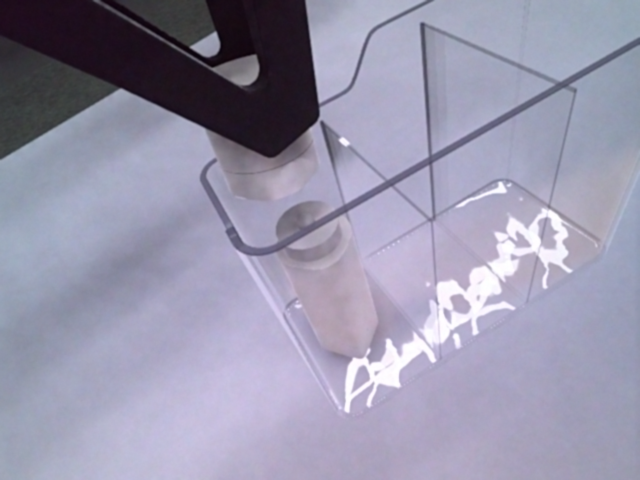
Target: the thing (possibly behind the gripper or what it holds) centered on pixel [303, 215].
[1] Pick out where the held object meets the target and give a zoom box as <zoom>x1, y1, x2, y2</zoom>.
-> <zoom>120, 100, 340, 320</zoom>
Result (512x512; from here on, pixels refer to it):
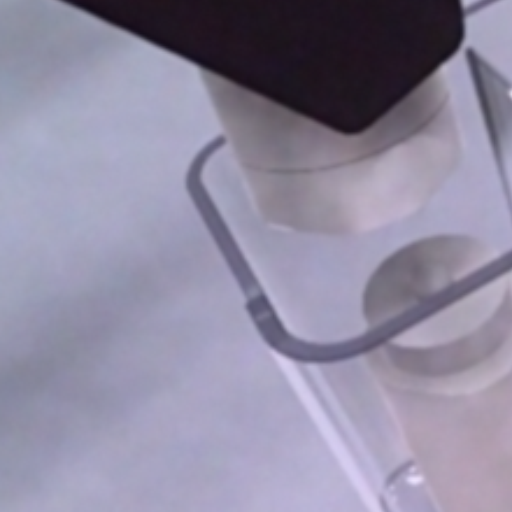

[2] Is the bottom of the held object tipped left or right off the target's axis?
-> Left

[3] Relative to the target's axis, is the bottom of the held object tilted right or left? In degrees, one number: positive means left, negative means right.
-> 3.8

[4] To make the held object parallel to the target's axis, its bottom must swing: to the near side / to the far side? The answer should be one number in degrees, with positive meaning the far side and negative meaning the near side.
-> 9.9

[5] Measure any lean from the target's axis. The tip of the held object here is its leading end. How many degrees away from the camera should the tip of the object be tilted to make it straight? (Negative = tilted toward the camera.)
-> 9.9°

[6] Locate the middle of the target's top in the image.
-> [426, 267]

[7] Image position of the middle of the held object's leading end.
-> [359, 174]

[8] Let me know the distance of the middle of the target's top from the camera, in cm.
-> 12.6 cm

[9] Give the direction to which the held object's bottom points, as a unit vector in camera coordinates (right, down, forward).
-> [0.22, 0.76, 0.61]

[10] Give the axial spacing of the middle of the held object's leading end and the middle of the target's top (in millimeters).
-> 18 mm

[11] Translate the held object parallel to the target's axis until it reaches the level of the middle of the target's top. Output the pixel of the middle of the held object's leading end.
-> [403, 279]

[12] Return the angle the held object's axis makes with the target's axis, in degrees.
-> 10.6°
